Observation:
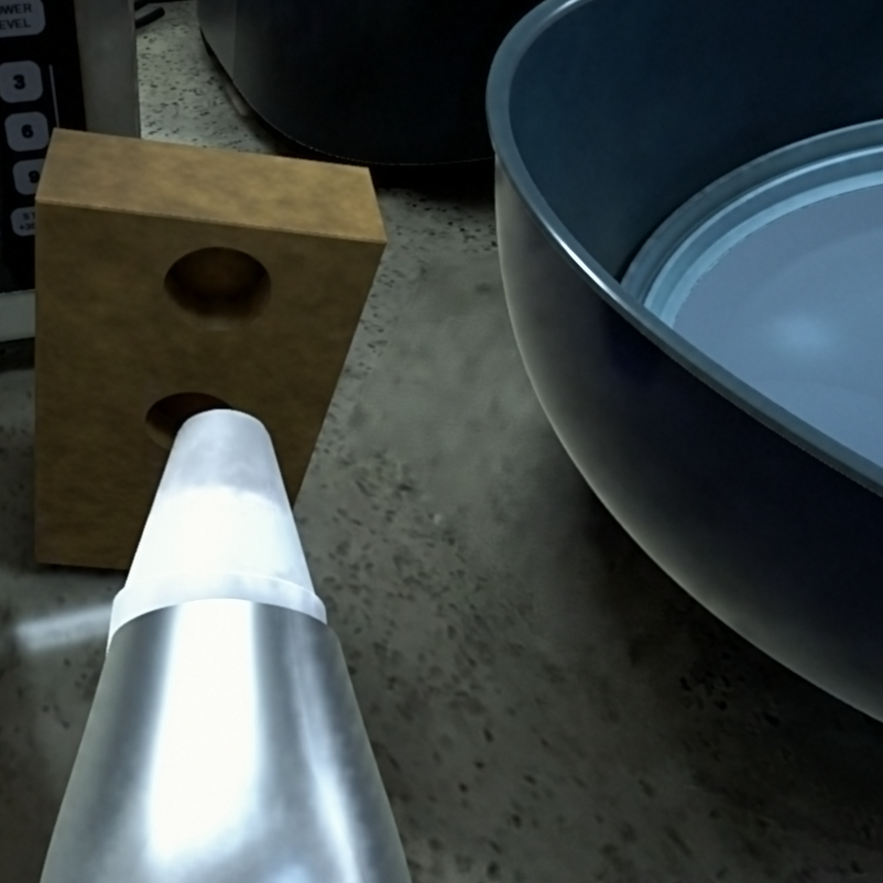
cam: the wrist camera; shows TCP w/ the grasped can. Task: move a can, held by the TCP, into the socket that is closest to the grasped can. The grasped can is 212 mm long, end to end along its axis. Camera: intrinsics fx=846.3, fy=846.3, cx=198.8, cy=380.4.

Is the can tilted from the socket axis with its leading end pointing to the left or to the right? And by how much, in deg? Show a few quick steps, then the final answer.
Leading end at (223, 428)
50 mm back along its center line: (219, 680)
If it were straight, that would be at (228, 665)
The difference has a component of 8.7 px to the left
At about 6.31 px/mm, that's 8.7 / 6.31 = 1.4 mm
Its back end leans asin(1.4 / 50) = 2° that way, so its leading end points to the right
Answer: Right, 2°
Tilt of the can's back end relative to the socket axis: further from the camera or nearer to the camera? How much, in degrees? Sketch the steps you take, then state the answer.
Leading end at (223, 428)
50 mm back along its center line: (219, 680)
If it were straight, that would be at (228, 665)
The difference has a component of 17.6 px further from the camera
At about 2.99 px/mm, that's 17.6 / 2.99 = 5.9 mm
Its back end leans asin(5.9 / 50) = 7° that way, so its leading end points nearer to the camera
Answer: Further, 7°
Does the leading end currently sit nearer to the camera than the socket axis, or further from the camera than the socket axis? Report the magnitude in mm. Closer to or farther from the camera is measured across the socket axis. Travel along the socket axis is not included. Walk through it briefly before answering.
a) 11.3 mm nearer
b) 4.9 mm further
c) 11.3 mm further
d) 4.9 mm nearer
Leading end at (223, 428), socket at (217, 290)
Gap along the axis ≈ 29.6 mm
Pushed straight in, it lands at (221, 330)
Its miss has a component of 40.0 px further from the camera
Scale that way ≈ 3.54 px/mm
Offset = 40.0 / 3.54 = 11.3 mm
Answer: c
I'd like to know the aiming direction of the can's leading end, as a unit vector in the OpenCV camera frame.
[0.03, -0.78, 0.63]
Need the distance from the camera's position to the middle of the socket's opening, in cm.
18.2 cm
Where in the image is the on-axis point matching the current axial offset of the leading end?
(218, 387)
